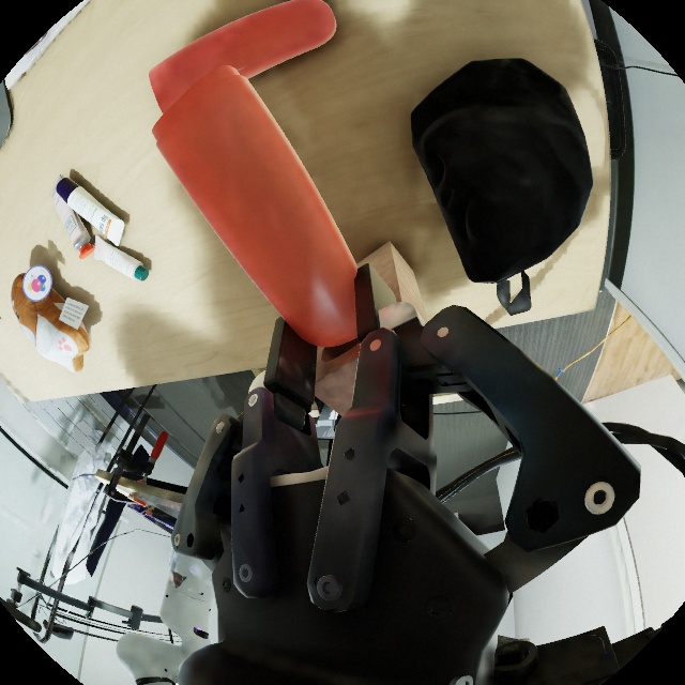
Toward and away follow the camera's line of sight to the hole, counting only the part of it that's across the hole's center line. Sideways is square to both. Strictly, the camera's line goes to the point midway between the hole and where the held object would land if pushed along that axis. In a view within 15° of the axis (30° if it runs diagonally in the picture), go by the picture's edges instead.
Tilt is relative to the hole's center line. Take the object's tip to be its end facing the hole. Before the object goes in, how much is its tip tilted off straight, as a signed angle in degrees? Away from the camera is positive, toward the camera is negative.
+2.0°
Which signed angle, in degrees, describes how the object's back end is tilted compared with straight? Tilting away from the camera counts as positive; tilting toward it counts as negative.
-2.0°
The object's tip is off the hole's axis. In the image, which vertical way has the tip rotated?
Down
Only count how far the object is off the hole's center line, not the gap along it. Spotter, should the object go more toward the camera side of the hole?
No
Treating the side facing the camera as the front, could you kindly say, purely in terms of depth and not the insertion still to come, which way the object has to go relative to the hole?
Toward the back
